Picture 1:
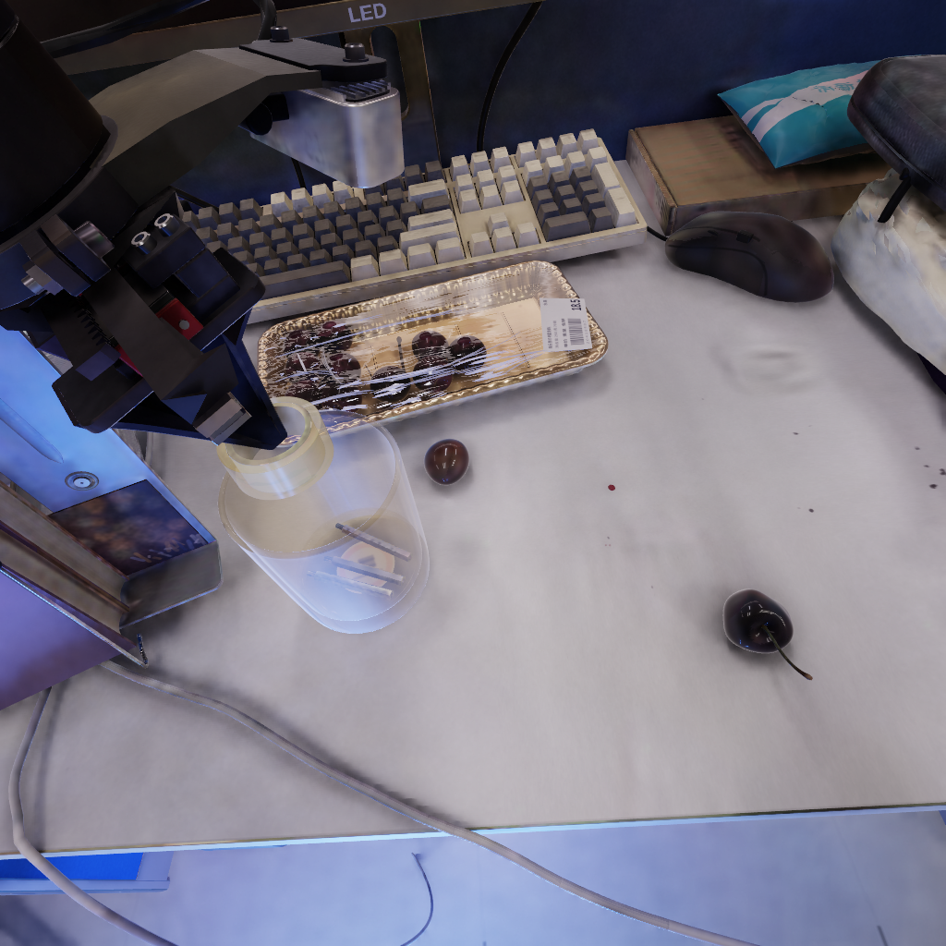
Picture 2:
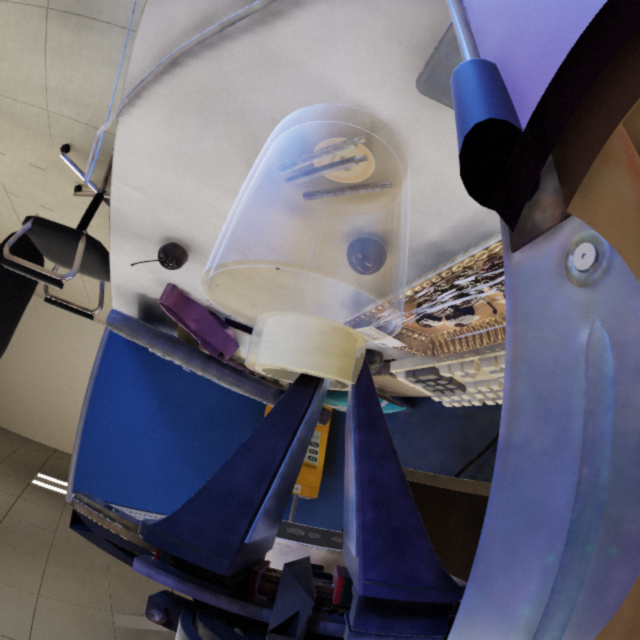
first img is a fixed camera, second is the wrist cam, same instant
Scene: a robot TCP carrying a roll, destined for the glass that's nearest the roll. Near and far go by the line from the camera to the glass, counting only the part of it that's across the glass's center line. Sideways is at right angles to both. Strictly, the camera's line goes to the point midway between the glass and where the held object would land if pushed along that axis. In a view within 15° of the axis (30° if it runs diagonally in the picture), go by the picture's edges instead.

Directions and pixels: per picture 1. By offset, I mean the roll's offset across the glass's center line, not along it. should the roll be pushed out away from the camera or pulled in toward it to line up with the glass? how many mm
pulled in toward the camera, 6.3 mm
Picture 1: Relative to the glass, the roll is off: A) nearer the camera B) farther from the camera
B
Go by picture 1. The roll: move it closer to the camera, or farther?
Closer
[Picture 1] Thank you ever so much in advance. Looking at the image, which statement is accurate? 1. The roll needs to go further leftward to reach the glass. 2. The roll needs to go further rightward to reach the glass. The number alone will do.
2
